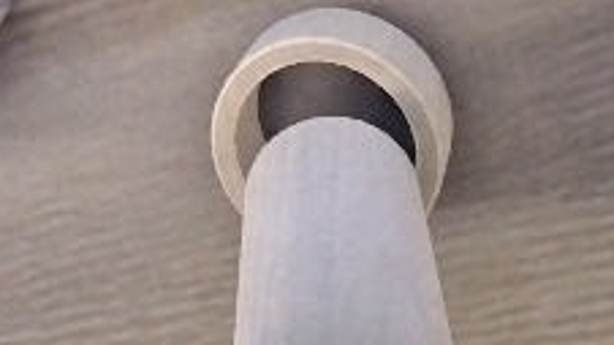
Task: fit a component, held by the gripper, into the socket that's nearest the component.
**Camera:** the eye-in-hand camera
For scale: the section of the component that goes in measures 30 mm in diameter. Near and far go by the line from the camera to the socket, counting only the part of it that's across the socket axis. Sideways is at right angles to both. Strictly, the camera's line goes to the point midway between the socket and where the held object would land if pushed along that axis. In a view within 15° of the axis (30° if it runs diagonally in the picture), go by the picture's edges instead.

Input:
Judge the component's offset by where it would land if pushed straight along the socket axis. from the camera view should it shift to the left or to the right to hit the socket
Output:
to the left
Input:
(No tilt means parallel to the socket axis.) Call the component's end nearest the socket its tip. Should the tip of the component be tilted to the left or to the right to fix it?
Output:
The tip should be tilted to the right.
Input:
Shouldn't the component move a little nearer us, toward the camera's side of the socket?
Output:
Yes
